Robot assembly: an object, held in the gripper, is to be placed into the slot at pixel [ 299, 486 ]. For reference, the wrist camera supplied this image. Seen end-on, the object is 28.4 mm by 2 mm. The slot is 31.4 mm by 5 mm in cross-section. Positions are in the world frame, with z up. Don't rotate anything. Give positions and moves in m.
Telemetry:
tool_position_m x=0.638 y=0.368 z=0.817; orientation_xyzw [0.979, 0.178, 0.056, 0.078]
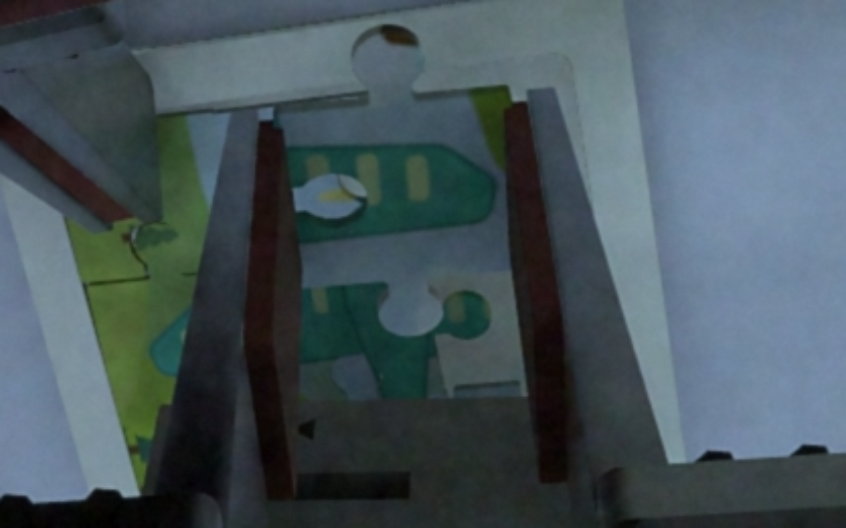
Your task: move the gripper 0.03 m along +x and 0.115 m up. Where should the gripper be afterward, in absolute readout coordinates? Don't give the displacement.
x=0.668 y=0.368 z=0.932
